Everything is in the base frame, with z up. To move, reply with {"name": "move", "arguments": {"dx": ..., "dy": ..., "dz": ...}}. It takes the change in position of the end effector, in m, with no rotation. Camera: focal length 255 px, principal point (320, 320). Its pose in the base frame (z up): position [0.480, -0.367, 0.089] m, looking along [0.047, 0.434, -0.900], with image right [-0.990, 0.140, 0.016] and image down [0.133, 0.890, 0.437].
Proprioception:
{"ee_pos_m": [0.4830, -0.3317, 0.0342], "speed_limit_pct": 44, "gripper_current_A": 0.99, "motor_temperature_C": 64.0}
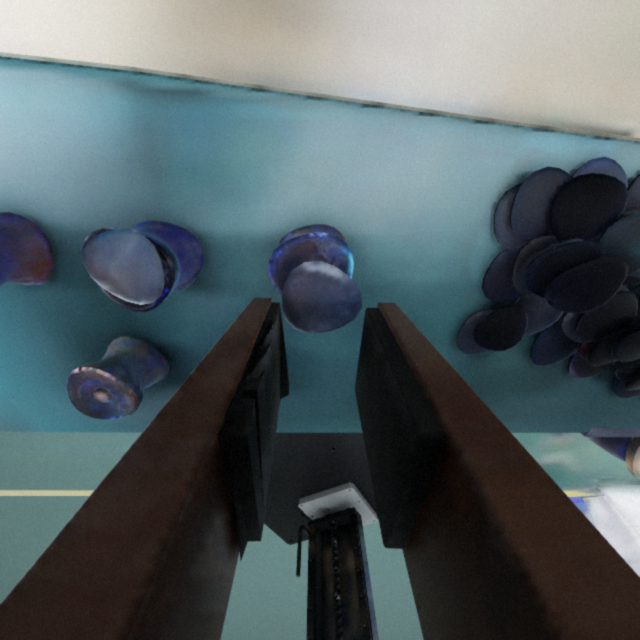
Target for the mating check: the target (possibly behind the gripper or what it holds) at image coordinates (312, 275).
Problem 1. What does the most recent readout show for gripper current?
0.99 A

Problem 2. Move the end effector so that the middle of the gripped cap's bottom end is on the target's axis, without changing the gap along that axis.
{"name": "move", "arguments": {"dx": 0.0014, "dy": -0.0040, "dz": 0.0000}}
